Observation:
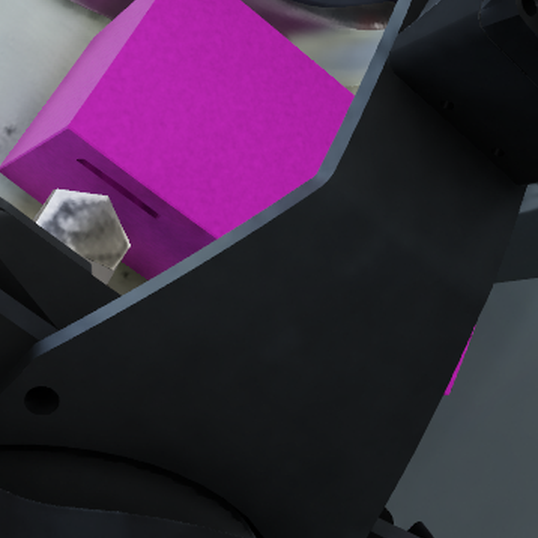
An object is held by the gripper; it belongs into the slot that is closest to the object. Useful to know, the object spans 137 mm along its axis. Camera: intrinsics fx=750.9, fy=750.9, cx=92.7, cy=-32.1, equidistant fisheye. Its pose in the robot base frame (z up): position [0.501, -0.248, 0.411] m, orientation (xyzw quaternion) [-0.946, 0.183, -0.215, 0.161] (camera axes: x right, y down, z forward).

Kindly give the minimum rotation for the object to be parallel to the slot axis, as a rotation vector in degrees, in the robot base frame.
[2, -3, 0]
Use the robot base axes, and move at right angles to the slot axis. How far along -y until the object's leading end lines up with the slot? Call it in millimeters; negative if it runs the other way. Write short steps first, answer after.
Move right ≈ 2.0 mm, along [0.48, -0.84, 0.25]
Move farther from the camera ≈ 5.5 mm, along [0.12, -0.22, -0.97]
y: 2.0 × -0.84 + 5.5 × -0.22 = -2.9 mm
Answer: 2.9
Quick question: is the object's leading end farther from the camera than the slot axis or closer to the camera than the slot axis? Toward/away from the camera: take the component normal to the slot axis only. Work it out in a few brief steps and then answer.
Leading end at (106, 196), slot at (120, 188)
Gap along the axis ≈ 5.6 mm
Pushed straight in, it lands at (117, 179)
Its miss has a component of 6.7 px closer to the camera
Scale that way ≈ 1.21 px/mm
Offset = 6.7 / 1.21 = 5.5 mm
Answer: Closer
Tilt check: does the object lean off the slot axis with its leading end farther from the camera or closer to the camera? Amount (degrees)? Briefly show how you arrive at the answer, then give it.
If it were straight, the object would be seen about 73° from end-on
It's seen about 69° from end-on
Its tail end leans 73 - 69 = 4° closer to the camera, so its leading end points farther from the camera
Answer: 4° farther
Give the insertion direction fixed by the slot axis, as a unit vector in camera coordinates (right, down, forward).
[0.52, -0.68, 0.52]
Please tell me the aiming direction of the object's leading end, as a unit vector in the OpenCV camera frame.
[0.50, -0.65, 0.57]
